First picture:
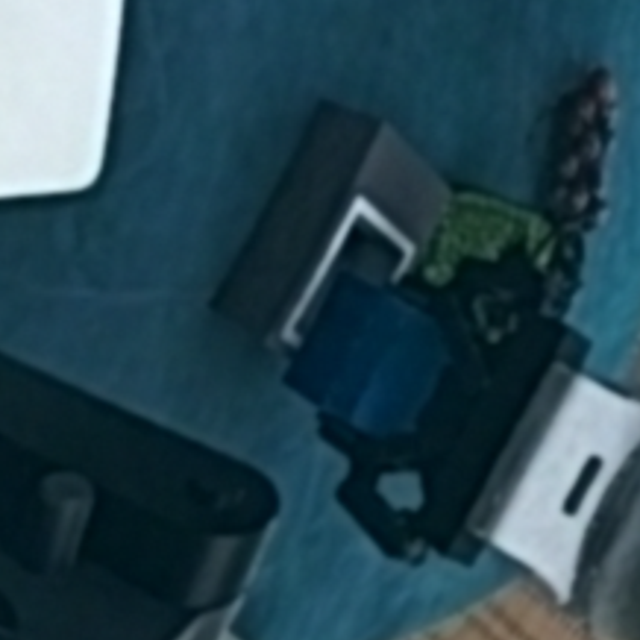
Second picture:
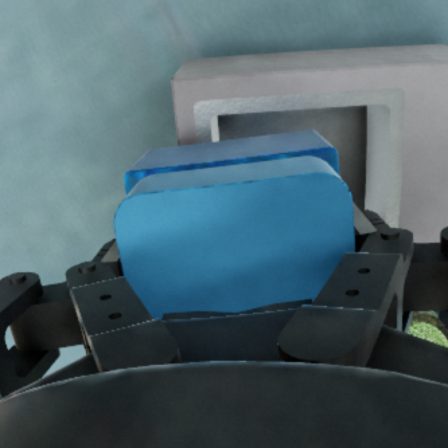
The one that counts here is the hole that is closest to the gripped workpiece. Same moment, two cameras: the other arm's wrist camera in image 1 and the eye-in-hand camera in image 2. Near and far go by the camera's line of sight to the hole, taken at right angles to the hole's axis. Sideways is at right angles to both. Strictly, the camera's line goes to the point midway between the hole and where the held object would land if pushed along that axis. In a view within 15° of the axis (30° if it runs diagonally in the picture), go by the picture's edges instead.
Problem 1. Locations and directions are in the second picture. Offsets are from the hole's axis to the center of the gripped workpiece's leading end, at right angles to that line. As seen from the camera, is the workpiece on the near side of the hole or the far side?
far
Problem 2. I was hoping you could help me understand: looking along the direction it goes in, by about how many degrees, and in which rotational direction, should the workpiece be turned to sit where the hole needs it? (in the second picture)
3.2° clockwise
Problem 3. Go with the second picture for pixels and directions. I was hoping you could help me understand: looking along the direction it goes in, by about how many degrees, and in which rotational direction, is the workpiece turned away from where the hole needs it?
3.2° counterclockwise
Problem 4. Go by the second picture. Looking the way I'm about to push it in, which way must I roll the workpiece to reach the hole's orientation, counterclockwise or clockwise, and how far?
Clockwise, 3.2°.
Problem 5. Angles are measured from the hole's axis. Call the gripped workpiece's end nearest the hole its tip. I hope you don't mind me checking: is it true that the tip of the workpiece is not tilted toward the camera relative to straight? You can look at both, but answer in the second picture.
Yes
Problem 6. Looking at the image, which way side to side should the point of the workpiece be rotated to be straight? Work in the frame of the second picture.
Right
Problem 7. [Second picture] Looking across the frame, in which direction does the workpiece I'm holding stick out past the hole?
To the left.
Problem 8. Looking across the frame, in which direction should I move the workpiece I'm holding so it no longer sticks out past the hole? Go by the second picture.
To the right.
